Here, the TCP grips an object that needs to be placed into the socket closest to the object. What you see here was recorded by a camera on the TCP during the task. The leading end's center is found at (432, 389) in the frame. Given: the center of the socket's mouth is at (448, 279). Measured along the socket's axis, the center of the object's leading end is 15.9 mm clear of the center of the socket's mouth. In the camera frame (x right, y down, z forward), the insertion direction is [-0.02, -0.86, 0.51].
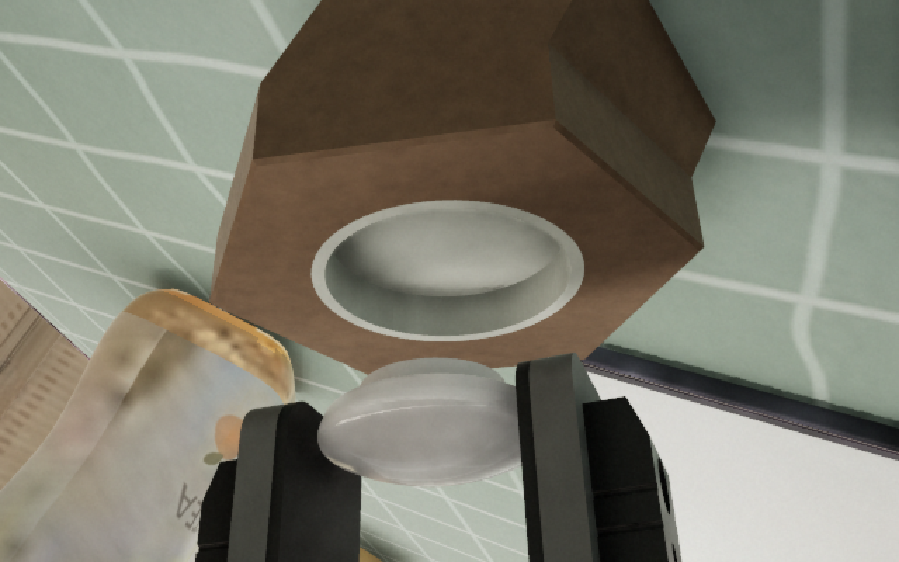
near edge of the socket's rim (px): (447, 208)
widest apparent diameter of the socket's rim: 246 px
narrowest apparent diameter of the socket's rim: 126 px
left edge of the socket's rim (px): (325, 281)
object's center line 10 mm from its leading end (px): (434, 462)
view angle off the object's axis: 66.1 deg
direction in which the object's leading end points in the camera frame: [-0.03, -0.86, 0.50]
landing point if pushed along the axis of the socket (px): (431, 285)
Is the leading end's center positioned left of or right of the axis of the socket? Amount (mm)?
2.4 mm left
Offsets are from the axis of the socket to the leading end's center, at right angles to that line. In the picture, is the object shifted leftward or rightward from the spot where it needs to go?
It's shifted leftward.
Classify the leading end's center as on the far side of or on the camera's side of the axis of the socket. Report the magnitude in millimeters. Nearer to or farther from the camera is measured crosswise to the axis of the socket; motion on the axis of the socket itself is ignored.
1.6 mm to the far side
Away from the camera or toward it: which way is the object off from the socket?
away
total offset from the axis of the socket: 2.9 mm
